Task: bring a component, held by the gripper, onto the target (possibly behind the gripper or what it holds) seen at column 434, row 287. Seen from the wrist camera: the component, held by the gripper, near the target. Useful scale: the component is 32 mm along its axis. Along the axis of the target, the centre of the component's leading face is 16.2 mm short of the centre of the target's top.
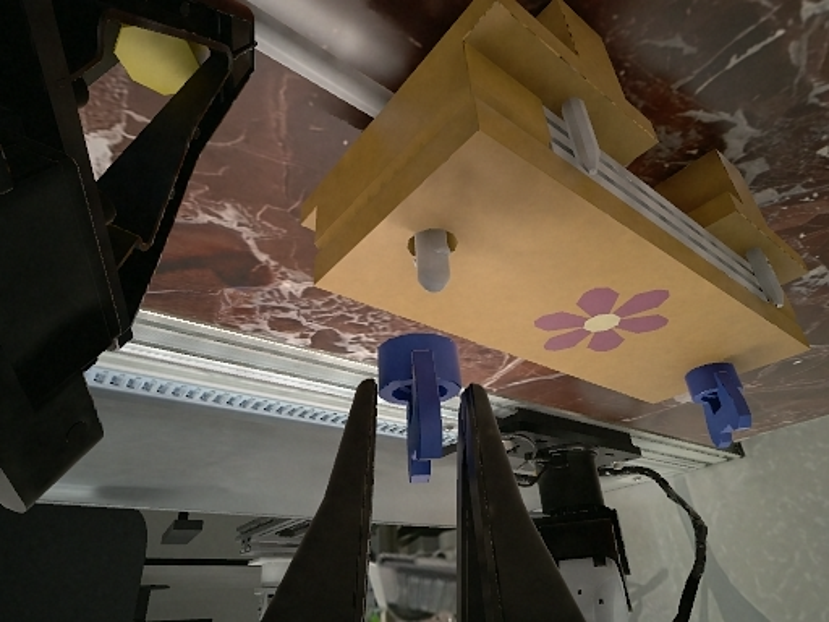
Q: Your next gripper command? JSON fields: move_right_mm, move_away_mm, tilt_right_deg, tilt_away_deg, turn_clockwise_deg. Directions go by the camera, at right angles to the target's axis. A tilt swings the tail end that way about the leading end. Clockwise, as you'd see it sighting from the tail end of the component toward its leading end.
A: {"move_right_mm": 6.0, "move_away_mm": -4.0, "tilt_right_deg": 0, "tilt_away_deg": -3, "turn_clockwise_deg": 0}
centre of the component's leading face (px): (417,348)
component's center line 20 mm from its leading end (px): (421,422)
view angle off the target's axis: 57°
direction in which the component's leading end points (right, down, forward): [-0.05, -0.89, 0.46]
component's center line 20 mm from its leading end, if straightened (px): (421,421)
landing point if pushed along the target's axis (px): (414,297)
